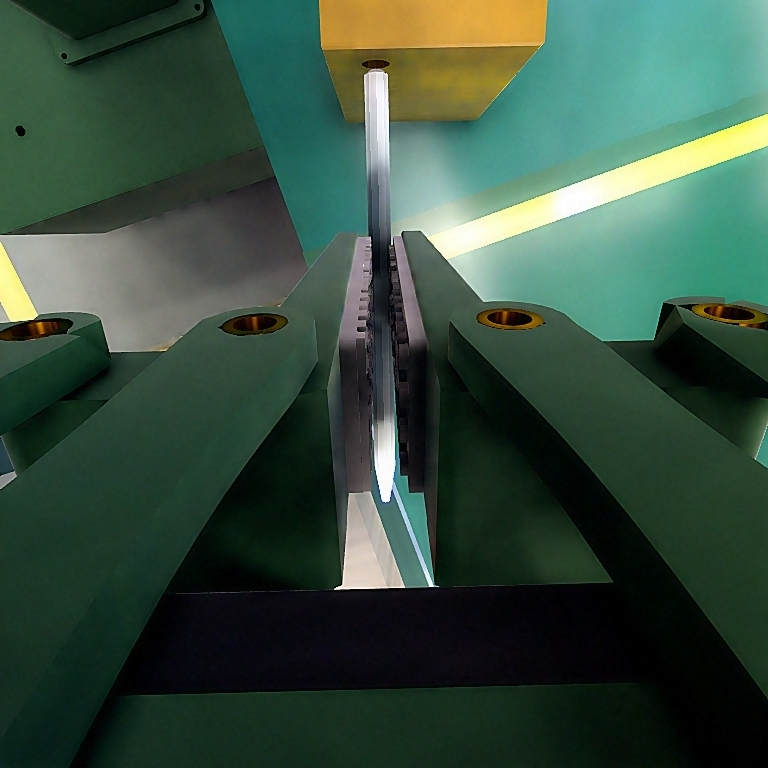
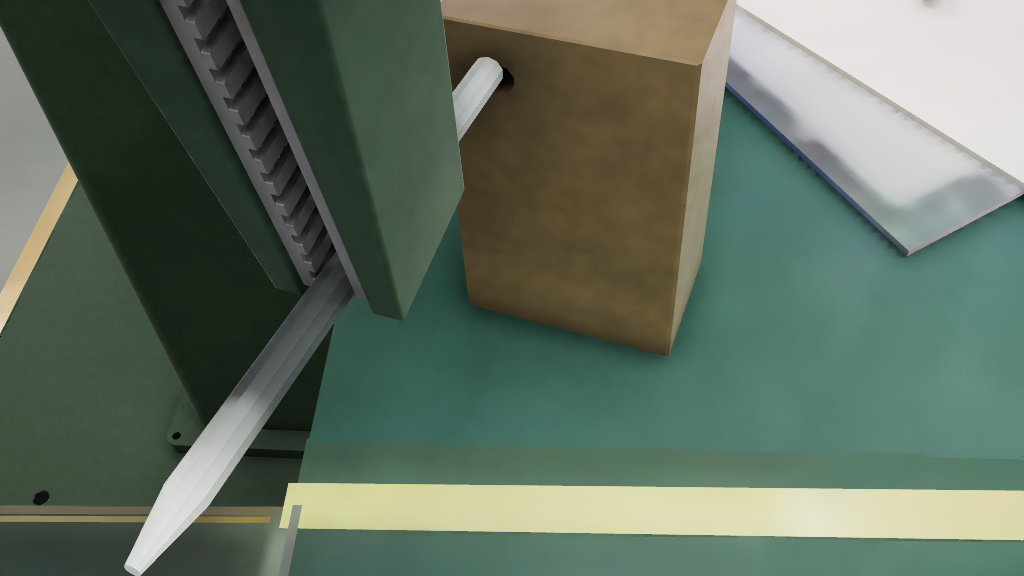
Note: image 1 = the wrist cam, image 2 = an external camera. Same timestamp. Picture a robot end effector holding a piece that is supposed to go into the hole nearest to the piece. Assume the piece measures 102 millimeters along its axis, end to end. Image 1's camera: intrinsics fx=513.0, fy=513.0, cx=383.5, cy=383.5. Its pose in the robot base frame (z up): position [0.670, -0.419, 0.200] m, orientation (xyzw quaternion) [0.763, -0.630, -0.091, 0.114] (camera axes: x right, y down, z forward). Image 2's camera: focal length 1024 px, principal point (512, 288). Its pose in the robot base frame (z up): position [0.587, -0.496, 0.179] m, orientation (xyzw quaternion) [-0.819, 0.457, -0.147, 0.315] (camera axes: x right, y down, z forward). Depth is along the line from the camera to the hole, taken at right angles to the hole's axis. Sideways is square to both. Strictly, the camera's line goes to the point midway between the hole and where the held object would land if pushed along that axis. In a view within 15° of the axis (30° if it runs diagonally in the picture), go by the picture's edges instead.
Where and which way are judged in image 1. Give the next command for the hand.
Tilt the piece's back end 5° away from the camera, pivoting on its leading end. Shift the piece 4.2 mm away from the camera. Then guide it straight in.
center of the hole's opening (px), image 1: (375, 64)
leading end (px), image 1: (375, 71)
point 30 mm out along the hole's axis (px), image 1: (378, 202)
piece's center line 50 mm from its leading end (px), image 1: (381, 298)
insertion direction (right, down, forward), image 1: [-0.02, -0.96, -0.29]
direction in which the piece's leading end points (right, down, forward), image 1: [-0.02, -0.98, -0.20]
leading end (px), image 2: (490, 68)
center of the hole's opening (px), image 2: (497, 79)
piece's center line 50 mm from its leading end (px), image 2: (358, 253)
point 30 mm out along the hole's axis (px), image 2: (428, 192)
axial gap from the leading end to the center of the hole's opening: 2.6 mm
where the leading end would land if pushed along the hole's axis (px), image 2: (495, 59)
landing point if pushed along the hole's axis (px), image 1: (375, 58)
